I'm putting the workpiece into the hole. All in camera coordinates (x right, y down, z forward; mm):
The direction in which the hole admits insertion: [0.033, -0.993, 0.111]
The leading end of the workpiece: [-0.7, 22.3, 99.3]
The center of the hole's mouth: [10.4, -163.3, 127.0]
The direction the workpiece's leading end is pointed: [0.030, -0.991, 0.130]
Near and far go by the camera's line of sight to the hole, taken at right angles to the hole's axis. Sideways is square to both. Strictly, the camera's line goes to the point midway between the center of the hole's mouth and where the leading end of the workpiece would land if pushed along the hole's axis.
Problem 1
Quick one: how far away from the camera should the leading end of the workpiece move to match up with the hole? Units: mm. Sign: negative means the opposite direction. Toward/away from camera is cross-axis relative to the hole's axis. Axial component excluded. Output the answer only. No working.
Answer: 7.0

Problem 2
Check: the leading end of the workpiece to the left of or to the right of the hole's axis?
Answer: left

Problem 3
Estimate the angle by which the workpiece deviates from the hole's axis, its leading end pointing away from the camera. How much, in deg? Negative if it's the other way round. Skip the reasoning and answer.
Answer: 1
